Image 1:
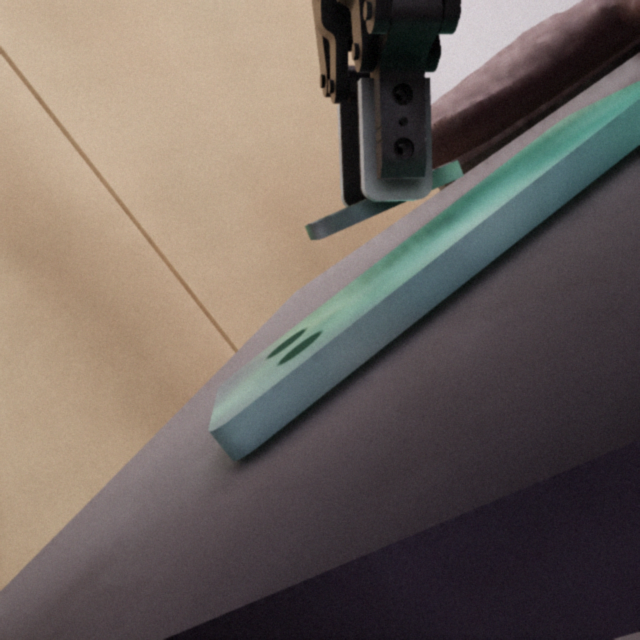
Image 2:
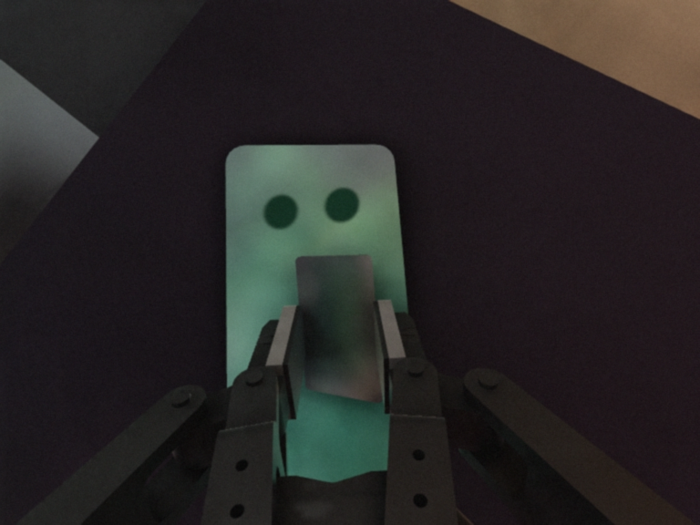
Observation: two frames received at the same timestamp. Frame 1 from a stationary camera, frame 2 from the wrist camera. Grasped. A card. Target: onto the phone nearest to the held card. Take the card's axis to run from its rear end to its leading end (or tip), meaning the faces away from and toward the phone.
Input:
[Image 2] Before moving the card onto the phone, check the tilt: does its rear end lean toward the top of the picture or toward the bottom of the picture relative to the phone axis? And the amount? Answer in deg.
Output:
down, 13°
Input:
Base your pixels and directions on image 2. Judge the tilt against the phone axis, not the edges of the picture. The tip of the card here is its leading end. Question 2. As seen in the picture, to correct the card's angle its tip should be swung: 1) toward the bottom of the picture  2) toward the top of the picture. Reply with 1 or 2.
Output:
1
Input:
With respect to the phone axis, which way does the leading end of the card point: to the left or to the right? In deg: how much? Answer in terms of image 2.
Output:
right, 2°
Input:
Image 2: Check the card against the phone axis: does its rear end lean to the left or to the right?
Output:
left
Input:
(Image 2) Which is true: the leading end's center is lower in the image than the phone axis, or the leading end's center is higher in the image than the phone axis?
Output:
lower
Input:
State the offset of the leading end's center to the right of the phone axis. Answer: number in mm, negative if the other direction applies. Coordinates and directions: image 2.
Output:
9.6
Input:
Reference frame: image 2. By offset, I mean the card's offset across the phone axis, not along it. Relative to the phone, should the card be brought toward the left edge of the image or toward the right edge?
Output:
It should be brought toward the left edge.
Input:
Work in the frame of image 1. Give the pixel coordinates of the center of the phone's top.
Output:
[421, 244]
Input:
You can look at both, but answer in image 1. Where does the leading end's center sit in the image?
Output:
[391, 205]
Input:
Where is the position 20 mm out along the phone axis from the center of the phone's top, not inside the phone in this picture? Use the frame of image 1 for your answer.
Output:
[385, 195]
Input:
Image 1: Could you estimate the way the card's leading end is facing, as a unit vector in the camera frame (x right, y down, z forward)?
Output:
[0.40, 0.91, 0.15]
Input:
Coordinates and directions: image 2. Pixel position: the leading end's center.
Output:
[339, 327]
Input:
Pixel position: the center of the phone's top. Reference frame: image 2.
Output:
[318, 324]
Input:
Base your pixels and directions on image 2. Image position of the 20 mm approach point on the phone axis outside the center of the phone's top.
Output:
[315, 323]
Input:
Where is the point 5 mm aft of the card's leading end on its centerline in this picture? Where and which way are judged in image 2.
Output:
[339, 330]
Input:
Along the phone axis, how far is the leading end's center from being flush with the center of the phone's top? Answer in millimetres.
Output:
15.7 mm
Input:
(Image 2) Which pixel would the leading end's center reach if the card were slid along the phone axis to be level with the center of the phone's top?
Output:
[340, 327]
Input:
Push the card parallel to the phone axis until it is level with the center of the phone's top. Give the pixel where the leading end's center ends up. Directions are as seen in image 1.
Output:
[418, 242]
